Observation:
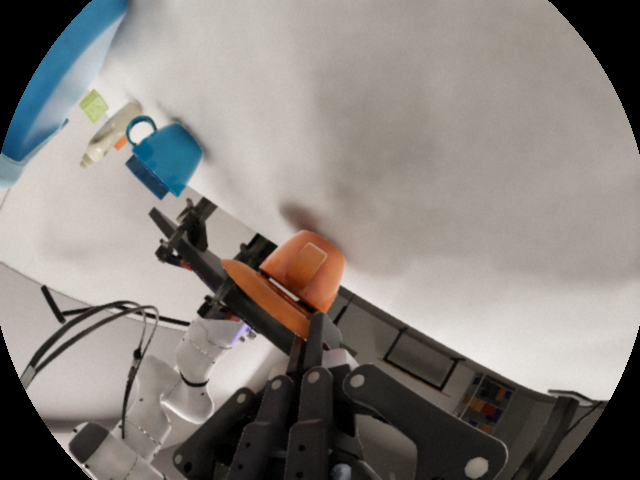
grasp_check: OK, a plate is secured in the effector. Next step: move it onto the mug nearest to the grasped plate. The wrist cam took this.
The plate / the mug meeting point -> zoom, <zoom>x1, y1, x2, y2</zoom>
<zoom>200, 220, 330, 350</zoom>
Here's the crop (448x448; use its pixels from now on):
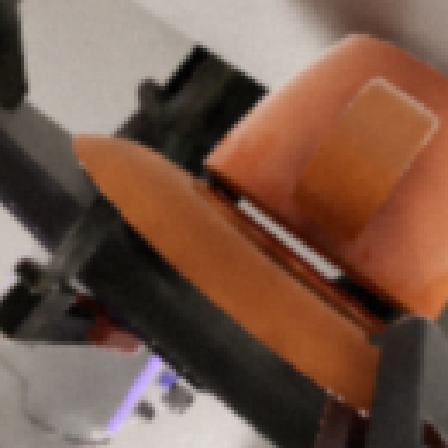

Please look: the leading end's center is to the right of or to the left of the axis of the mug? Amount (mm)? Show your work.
Leading end at [301, 263], mug at [314, 248]
Gap along the axis ≈ 4.2 mm
Pushed straight on, it lands at [314, 245]
Its miss has a component of 1.5 px left
Scale that way ≈ 4.94 px/mm
Offset = 1.5 / 4.94 = 0.3 mm
Answer: left, 0.3 mm

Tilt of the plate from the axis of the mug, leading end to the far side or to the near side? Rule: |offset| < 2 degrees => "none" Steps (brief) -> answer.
If it were straight, the plate would be seen about 90° from end-on
It's seen about 93° from end-on
Its rear end leans 93 - 90 = 3° to the far side, so its leading end points to the near side
Answer: near side

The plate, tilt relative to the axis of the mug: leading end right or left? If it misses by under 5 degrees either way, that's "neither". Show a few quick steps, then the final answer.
Leading end at [301, 263]
10 mm back along its center line: [270, 302]
If it were straight, that would be at [272, 304]
The difference has a component of 2.7 px left
At about 5.16 px/mm, that's 2.7 / 5.16 = 0.5 mm
Its rear end leans asin(0.5 / 10) = 3° that way, so its leading end points right
Answer: neither
